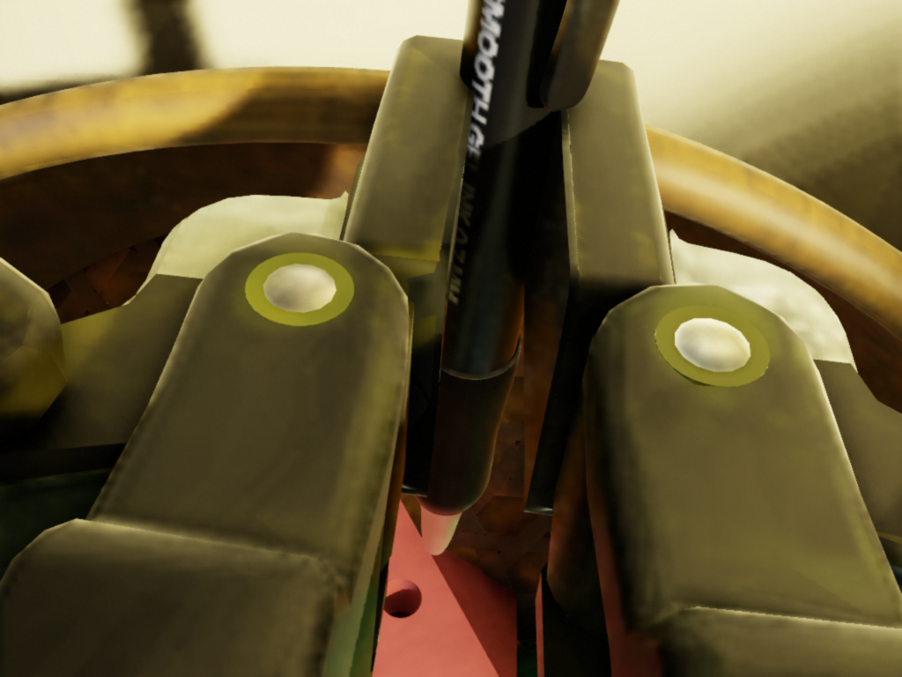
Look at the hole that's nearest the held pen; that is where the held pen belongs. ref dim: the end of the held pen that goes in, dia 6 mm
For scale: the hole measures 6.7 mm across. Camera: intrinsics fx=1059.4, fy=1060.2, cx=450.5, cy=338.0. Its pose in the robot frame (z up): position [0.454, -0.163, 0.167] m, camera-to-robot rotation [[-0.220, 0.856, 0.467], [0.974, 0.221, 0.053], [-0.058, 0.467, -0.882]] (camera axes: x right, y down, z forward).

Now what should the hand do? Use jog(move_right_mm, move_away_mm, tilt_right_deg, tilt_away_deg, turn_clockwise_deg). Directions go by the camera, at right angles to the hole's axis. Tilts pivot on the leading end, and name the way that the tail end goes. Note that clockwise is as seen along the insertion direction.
jog(-4.5, 0.5, -2, 0, 0)
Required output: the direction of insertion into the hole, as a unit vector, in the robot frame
[0.91, 0.12, -0.41]
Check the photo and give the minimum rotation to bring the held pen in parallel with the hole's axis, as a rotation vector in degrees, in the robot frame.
[1, 0, 2]
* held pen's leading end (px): (434, 546)
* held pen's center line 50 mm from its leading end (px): (471, 336)
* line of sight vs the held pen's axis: 27°
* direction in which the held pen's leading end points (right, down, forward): [-0.09, 0.61, 0.79]
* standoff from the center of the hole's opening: 19.7 mm
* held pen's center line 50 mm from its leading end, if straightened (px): (456, 334)
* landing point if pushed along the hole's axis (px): (428, 603)
